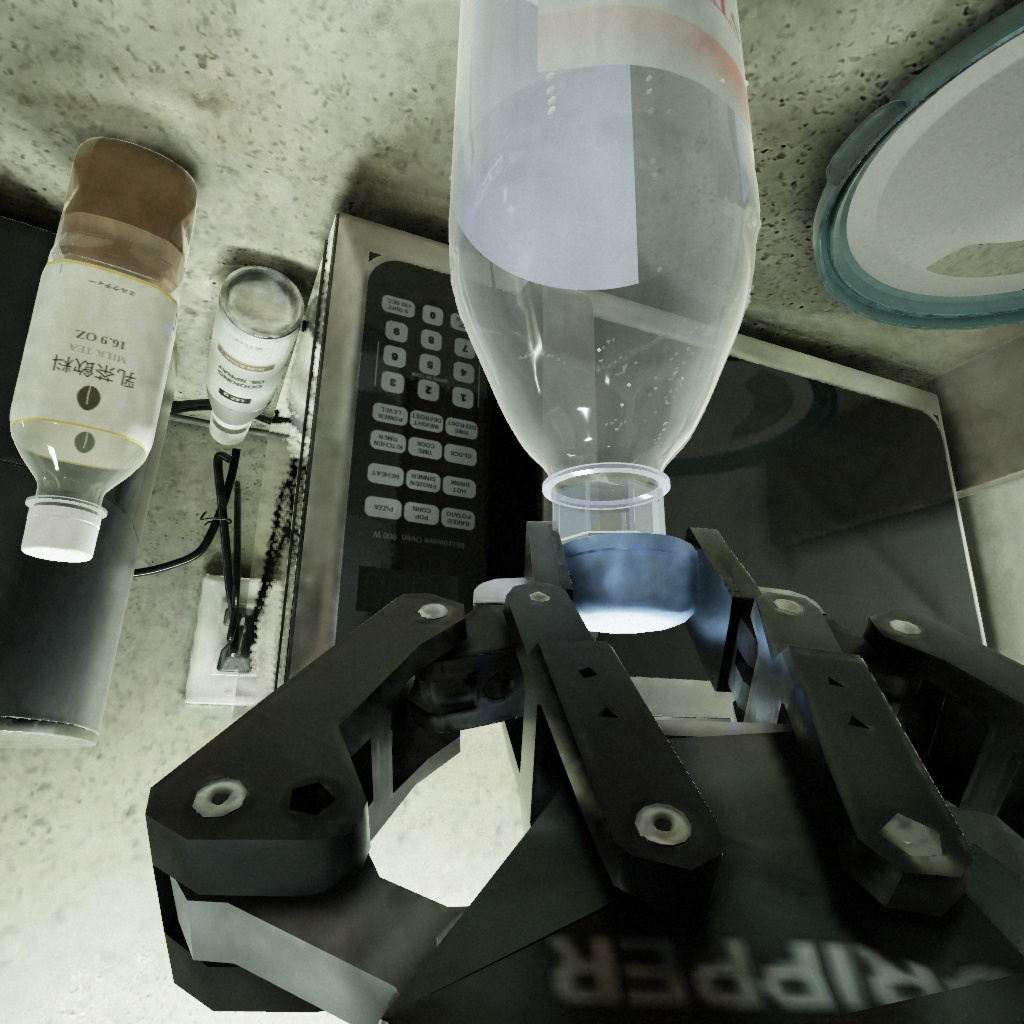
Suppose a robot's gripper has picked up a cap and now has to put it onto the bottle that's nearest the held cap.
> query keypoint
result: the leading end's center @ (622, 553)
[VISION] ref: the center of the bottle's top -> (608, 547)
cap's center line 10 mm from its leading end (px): (624, 595)
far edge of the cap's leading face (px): (622, 573)
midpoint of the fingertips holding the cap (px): (616, 562)
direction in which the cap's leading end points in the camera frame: [0.02, -0.93, 0.36]
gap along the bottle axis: 1.6 mm
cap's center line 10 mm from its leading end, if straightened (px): (624, 596)
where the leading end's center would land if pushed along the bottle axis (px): (622, 546)
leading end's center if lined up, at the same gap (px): (608, 553)

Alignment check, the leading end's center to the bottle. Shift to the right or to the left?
left

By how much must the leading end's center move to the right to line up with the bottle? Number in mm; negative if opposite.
-3.3

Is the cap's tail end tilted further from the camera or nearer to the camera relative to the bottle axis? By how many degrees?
3° nearer
